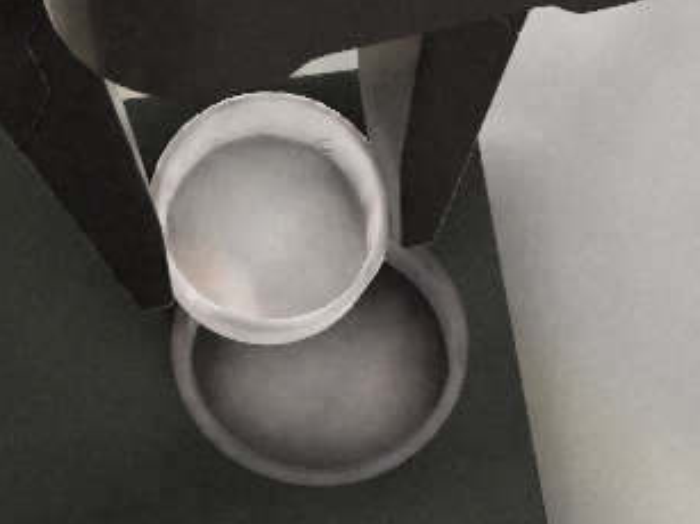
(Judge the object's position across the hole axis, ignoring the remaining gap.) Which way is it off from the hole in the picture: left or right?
Left
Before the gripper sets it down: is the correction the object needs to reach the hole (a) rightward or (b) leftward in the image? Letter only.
a
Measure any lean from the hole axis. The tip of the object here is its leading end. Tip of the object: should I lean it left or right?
Right.
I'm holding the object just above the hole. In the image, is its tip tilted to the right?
No
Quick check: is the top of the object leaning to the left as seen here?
No.
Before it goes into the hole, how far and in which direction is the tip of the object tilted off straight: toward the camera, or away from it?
10° away from the camera
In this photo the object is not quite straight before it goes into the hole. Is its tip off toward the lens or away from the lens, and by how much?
Away from the lens, 10°
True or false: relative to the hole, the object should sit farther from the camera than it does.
False
